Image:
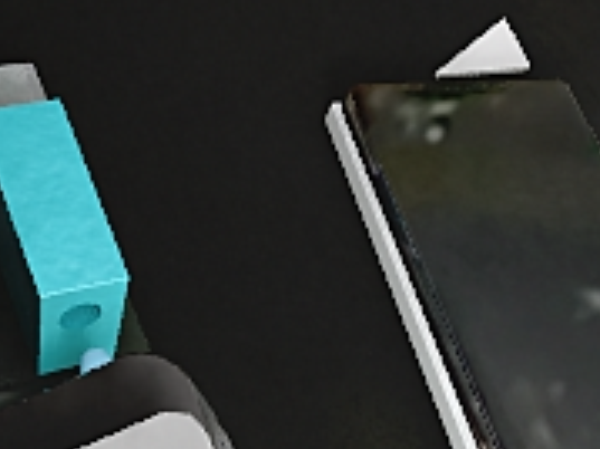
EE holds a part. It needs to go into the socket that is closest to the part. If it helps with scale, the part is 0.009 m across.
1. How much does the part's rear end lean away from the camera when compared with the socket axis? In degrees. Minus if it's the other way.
2
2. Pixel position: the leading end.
[92, 356]
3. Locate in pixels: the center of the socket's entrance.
[80, 316]
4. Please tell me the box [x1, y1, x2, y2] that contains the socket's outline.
[58, 303, 101, 329]
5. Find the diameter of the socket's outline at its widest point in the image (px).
44
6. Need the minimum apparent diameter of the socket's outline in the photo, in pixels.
22
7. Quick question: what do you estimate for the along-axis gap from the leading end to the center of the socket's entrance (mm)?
9
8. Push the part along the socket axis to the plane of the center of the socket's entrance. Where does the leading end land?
[80, 323]
